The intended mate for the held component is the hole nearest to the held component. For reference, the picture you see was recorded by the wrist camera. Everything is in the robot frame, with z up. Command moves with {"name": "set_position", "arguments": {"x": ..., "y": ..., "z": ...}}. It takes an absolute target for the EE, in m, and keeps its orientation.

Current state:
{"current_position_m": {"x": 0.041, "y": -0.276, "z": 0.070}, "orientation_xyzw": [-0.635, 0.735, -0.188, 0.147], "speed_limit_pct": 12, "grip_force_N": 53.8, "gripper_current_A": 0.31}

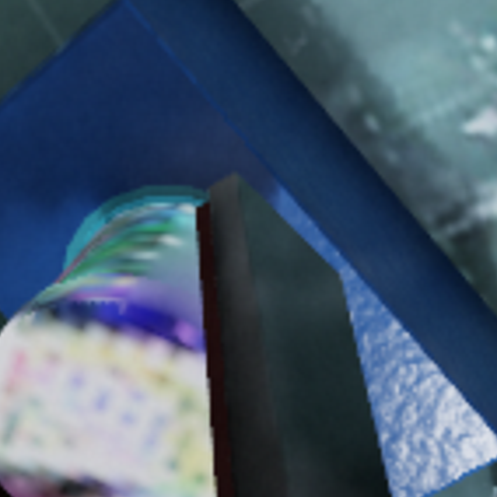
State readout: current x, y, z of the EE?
{"x": 0.041, "y": -0.276, "z": 0.070}
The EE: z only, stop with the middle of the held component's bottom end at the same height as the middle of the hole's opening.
{"name": "set_position", "arguments": {"x": 0.041, "y": -0.276, "z": 0.052}}
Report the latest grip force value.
53.8 N
